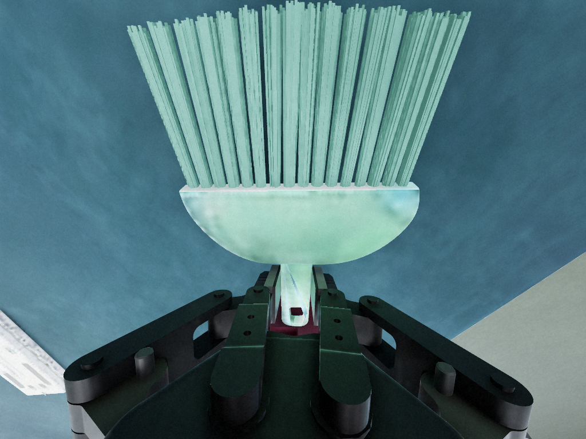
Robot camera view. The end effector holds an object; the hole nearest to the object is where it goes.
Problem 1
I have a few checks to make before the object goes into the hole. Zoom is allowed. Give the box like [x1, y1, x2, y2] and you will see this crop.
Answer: [250, 220, 380, 350]
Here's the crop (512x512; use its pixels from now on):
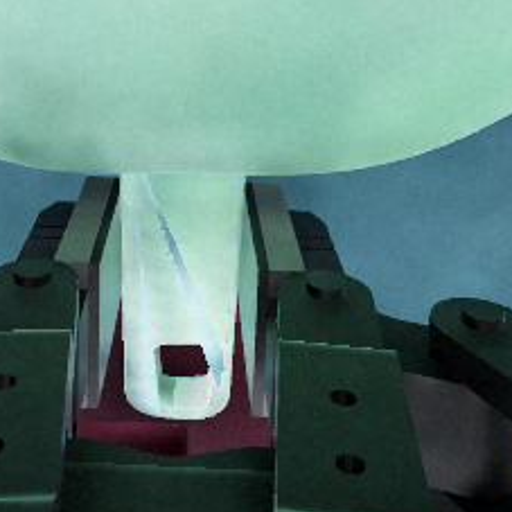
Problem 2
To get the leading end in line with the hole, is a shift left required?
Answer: yes
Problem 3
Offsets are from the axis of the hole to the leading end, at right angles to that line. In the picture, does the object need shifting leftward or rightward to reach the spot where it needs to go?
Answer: It needs shifting leftward.
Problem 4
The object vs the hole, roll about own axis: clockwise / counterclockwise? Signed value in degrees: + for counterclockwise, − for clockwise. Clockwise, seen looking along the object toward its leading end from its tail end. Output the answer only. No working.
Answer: -1
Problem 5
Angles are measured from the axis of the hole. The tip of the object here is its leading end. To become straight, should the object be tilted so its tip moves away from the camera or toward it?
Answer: It should be tilted so its tip moves toward the camera.
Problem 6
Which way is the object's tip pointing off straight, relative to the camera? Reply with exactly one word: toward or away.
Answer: away
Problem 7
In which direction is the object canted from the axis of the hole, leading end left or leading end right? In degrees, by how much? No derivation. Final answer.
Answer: 1° right
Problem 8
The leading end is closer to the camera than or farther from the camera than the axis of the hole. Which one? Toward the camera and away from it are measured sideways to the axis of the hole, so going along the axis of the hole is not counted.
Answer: farther
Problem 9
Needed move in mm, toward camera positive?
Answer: 11 mm
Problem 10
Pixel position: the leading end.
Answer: (178, 402)
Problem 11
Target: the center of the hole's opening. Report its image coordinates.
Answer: (123, 452)
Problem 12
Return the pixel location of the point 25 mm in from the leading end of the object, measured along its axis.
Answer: (180, 331)
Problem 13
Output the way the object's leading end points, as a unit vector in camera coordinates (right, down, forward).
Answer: [-0.01, 0.83, 0.55]
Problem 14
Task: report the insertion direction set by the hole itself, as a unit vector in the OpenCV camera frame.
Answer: [-0.02, 0.90, 0.43]
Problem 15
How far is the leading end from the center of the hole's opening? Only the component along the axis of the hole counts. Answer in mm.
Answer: 1 mm
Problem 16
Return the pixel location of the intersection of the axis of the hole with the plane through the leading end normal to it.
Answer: (123, 448)
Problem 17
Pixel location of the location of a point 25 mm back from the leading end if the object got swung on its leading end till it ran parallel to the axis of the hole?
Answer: (181, 317)
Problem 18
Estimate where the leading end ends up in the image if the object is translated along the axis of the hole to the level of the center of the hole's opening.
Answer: (178, 405)
